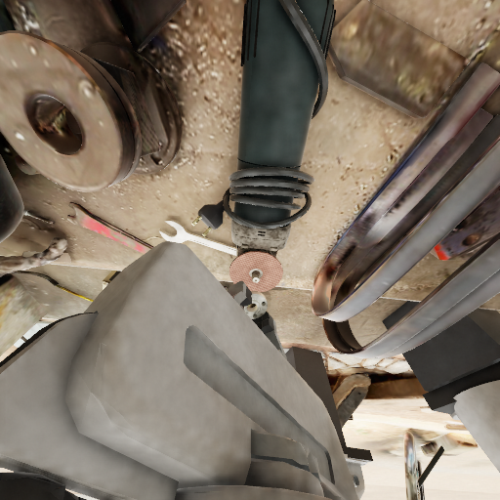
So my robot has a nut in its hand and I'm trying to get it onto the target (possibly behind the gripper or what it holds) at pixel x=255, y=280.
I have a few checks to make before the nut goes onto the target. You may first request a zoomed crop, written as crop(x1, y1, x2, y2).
crop(200, 250, 300, 350)
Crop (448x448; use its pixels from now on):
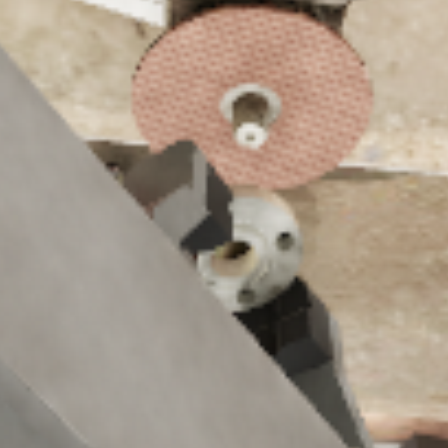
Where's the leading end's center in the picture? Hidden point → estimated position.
[230, 241]
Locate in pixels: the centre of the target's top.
[250, 136]
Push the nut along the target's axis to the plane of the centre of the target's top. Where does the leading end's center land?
[234, 128]
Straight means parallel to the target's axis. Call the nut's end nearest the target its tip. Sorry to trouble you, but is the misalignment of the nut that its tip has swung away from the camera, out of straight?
Yes
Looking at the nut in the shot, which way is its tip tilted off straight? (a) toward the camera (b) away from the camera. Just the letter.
b
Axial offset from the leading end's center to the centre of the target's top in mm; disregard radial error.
35 mm
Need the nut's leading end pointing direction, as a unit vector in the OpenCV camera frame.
[-0.12, -0.36, 0.92]
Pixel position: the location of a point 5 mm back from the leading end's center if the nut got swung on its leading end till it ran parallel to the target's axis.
[229, 260]
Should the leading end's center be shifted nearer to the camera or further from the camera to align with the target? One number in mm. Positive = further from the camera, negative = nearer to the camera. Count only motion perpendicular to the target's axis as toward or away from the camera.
+2
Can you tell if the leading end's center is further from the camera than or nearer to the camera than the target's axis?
nearer
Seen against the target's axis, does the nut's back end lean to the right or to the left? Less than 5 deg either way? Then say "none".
right
